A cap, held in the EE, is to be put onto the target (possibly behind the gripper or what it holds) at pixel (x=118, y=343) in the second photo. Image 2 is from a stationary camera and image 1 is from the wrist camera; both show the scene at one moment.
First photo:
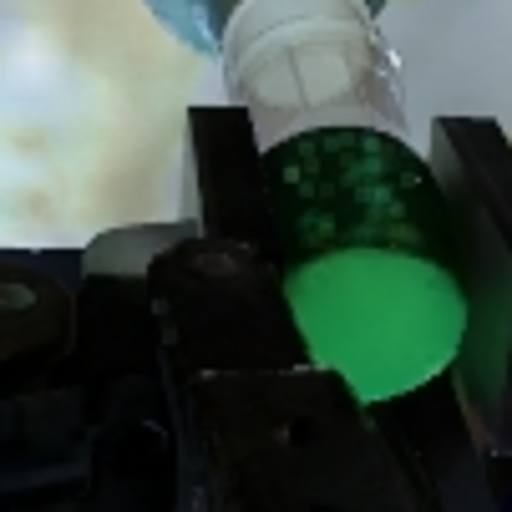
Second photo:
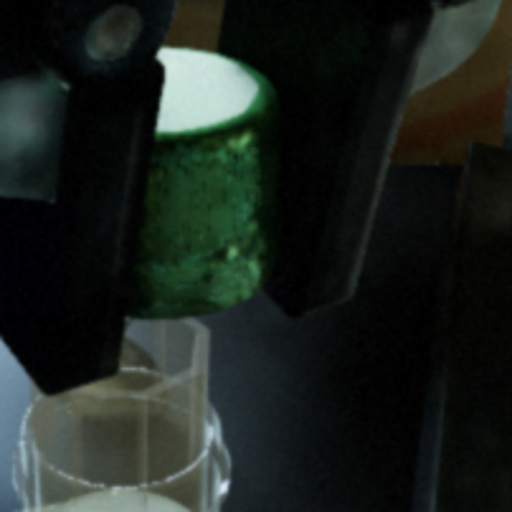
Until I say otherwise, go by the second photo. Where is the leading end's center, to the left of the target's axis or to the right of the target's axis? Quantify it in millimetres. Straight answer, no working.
right, 4.2 mm
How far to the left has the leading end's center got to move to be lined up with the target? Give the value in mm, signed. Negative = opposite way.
4.2
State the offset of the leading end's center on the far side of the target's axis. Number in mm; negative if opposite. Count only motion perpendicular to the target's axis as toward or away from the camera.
-0.9
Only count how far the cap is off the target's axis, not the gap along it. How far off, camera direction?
0.9 mm too close to the camera.
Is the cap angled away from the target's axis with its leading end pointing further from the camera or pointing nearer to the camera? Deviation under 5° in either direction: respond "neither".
neither
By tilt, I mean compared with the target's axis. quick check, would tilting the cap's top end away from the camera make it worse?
yes
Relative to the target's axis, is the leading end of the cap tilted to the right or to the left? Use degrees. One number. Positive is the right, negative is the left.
0
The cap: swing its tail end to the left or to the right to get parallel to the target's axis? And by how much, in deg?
0°
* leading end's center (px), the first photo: (332, 209)
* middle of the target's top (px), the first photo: (338, 170)
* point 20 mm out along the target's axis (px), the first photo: (368, 273)
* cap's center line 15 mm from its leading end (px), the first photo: (354, 296)
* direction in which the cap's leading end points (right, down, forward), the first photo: [-0.03, -0.48, 0.88]
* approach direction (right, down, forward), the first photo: [-0.04, -0.46, 0.89]
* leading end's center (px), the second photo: (156, 257)
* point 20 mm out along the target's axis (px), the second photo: (116, 188)
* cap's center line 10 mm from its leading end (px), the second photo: (156, 174)
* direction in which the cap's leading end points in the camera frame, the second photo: [0.05, 0.89, 0.46]
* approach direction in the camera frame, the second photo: [0.04, 0.87, 0.49]
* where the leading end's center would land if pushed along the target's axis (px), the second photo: (156, 348)
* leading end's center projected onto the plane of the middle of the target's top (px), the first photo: (316, 151)
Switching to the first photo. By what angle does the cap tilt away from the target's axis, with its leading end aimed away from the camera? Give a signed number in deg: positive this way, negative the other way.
-1
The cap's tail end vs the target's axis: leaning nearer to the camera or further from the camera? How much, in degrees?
further, 1°
